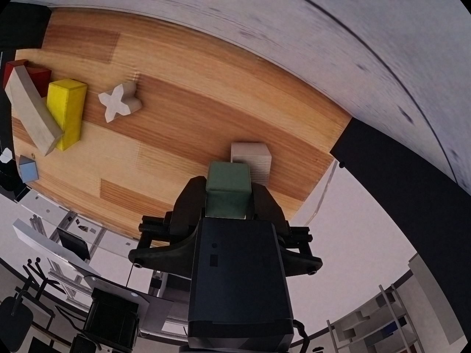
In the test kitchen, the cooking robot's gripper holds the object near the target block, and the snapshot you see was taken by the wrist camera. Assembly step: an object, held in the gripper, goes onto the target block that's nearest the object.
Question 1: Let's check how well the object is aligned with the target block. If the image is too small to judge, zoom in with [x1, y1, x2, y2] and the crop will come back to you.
[170, 110, 310, 250]
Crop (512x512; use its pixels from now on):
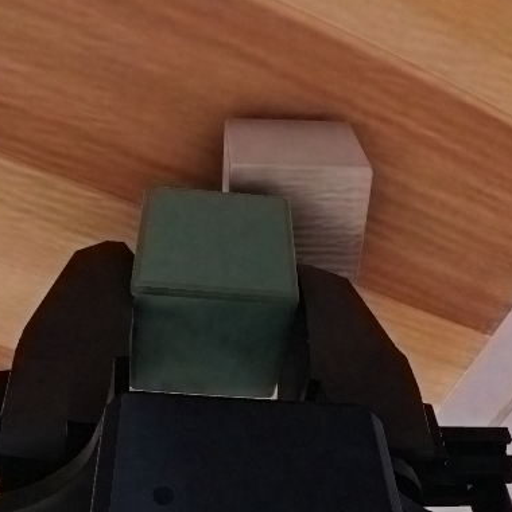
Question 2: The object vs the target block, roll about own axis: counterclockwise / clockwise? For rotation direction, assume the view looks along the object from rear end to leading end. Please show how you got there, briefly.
Across its leading end, its midline runs from [142, 239] to [278, 249]
Matched to the target block, that would run from [142, 242] to [279, 246]
So it's rolled about 4° clockwise
Answer: Clockwise
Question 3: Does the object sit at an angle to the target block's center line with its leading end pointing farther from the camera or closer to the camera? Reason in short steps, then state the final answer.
Leading end at [210, 244]
20 mm back along its center line: [209, 314]
If it were straight, that would be at [212, 298]
The difference has a component of 16.1 px farther from the camera
At about 4.31 px/mm, that's 16.1 / 4.31 = 3.7 mm
Its rear end leans asin(3.7 / 20) = 11° that way, so its leading end points closer to the camera
Answer: Closer
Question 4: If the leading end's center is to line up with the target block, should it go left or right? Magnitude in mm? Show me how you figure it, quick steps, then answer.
Leading end at [210, 244], target block at [297, 229]
Gap along the axis ≈ 3.1 mm
Pushed straight on, it lands at [210, 237]
Its miss has a component of 86.9 px left
Scale that way ≈ 4.67 px/mm
Offset = 86.9 / 4.67 = 18.6 mm
Answer: 18.6 mm right
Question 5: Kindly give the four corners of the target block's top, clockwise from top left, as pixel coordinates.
[229, 165], [375, 169], [357, 287], [224, 286]
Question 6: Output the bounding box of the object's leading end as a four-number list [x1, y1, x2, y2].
[140, 182, 290, 298]
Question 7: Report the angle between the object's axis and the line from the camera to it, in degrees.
42
